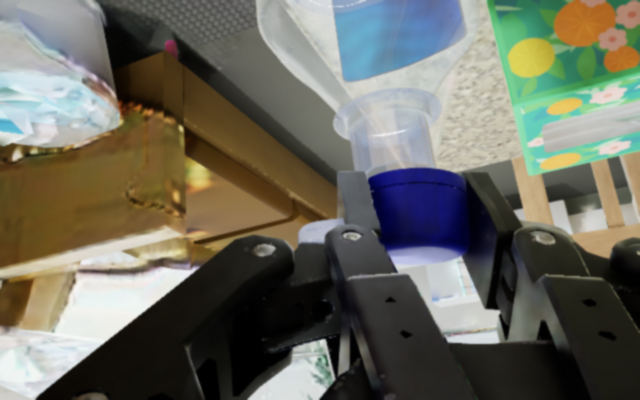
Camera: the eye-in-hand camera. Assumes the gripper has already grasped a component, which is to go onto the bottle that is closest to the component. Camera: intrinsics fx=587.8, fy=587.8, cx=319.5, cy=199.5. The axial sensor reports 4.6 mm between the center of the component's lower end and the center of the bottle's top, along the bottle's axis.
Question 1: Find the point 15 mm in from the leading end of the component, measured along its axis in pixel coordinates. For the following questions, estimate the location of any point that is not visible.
(415, 237)
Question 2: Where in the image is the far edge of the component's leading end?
(415, 200)
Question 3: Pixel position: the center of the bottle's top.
(396, 175)
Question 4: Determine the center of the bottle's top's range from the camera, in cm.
17.2 cm
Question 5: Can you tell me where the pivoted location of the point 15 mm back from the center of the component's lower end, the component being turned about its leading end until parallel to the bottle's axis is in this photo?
(421, 236)
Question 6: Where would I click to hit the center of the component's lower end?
(412, 185)
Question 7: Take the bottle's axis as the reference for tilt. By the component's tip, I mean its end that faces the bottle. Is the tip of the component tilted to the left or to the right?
The tip is tilted to the right.
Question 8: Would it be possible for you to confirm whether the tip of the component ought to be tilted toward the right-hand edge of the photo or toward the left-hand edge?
It ought to be tilted toward the left-hand edge.
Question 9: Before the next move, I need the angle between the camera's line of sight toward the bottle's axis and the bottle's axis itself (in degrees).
68.7
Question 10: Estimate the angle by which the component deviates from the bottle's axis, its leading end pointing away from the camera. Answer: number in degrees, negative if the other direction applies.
-1.4
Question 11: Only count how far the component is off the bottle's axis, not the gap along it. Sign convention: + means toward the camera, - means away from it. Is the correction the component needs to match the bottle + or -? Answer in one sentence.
The correction is -.
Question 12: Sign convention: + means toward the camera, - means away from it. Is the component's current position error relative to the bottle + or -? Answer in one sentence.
The error is +.
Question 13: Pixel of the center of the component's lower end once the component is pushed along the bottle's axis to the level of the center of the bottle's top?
(410, 170)
